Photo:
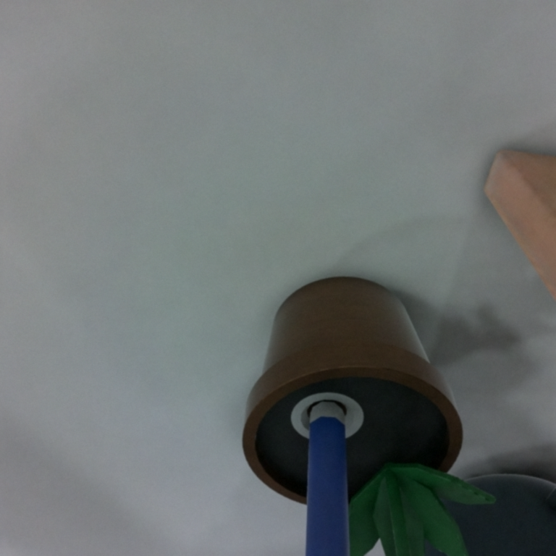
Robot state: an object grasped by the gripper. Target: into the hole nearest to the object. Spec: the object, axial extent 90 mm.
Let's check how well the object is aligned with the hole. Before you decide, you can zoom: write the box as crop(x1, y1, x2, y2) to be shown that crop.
crop(280, 340, 450, 510)
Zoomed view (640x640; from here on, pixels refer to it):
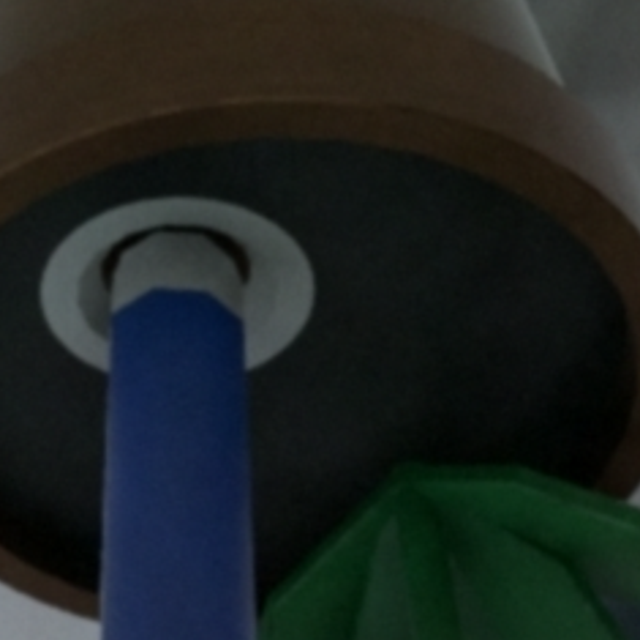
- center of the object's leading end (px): (176, 270)
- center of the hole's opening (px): (176, 294)
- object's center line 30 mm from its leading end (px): (176, 591)
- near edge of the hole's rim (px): (173, 228)
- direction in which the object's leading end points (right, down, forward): [0.07, -0.53, 0.85]
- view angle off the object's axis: 45 deg
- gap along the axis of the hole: 1 mm
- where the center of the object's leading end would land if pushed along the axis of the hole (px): (175, 256)

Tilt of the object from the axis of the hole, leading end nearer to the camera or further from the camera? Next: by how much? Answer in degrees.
further, 3 deg

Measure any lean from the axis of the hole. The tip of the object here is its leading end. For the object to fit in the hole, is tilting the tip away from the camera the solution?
No

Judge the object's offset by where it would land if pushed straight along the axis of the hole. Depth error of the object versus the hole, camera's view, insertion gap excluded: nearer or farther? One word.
nearer

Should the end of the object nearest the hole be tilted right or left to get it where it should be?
left
